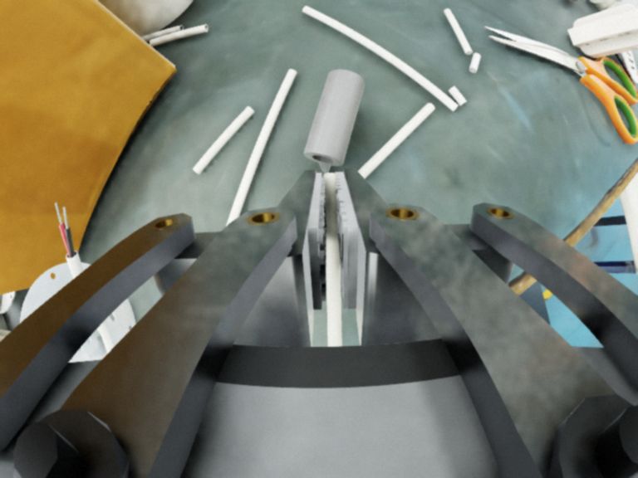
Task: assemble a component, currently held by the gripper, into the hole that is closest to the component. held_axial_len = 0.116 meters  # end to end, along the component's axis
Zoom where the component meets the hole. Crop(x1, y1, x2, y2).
crop(280, 120, 420, 260)
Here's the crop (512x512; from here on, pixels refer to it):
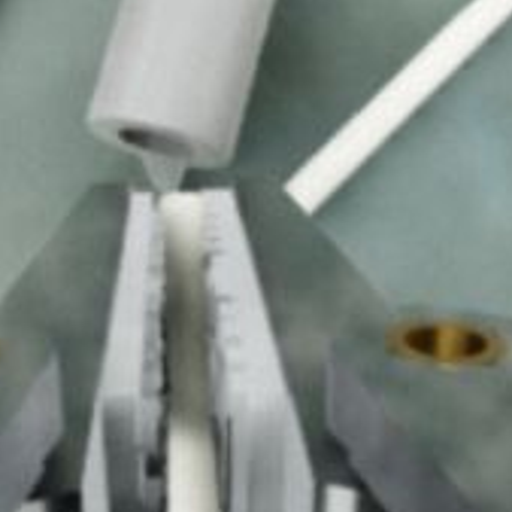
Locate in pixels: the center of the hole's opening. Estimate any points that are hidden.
[157, 143]
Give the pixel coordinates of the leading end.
[182, 200]
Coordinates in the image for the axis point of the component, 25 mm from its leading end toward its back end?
[190, 429]
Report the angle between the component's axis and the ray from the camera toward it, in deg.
70.4°
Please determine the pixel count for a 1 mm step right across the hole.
8.6
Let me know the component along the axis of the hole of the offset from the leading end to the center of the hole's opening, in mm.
6.9 mm
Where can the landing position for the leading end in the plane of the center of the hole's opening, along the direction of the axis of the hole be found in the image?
[199, 141]
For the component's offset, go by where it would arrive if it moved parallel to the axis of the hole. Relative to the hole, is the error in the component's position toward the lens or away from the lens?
Toward the lens
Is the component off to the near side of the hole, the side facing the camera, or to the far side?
near
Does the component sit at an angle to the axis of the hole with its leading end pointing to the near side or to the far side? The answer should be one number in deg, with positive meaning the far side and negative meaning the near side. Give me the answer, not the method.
10.3
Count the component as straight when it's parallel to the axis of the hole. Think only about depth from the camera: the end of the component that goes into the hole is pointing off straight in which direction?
Away from the camera
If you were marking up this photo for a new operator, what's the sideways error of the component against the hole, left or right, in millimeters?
Right, 4.4 mm
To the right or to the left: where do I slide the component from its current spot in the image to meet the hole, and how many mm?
To the left, 4.4 mm
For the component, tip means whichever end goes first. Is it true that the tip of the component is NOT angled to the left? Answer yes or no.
no
